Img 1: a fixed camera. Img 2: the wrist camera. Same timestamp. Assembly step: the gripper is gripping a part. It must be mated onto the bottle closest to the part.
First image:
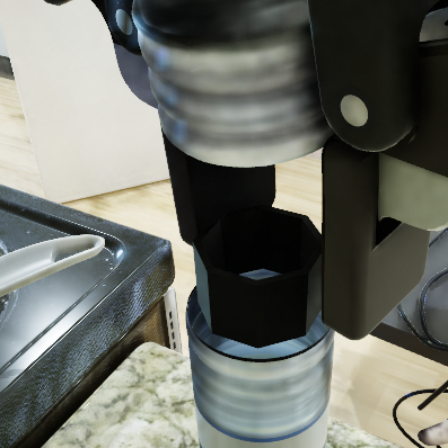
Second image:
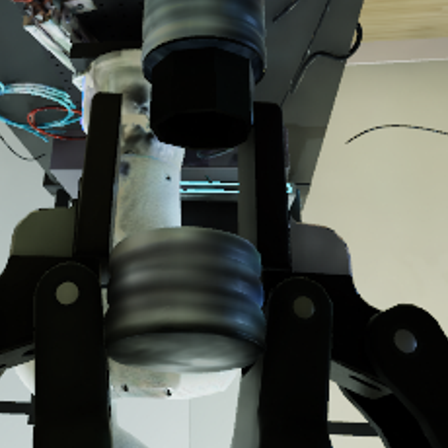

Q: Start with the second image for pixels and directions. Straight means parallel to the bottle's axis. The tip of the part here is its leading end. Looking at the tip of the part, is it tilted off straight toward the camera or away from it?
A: Away
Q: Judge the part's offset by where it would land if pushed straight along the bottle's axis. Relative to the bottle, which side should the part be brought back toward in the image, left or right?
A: Right
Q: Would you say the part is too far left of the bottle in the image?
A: Yes
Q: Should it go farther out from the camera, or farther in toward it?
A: Farther out from the camera, 4 mm.
